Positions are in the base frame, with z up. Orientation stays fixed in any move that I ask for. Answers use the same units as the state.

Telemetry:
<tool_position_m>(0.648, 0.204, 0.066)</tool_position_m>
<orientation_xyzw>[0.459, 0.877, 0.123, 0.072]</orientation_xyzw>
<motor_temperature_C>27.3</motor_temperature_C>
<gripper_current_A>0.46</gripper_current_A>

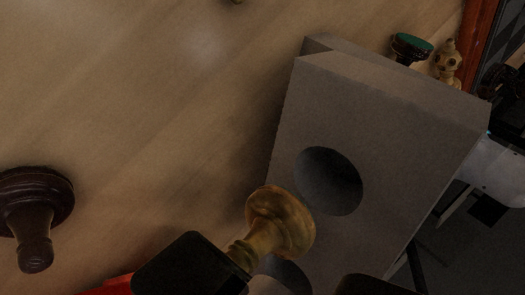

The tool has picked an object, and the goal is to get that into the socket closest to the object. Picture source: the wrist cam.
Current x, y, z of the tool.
(0.648, 0.204, 0.066)
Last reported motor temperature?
27.3 C
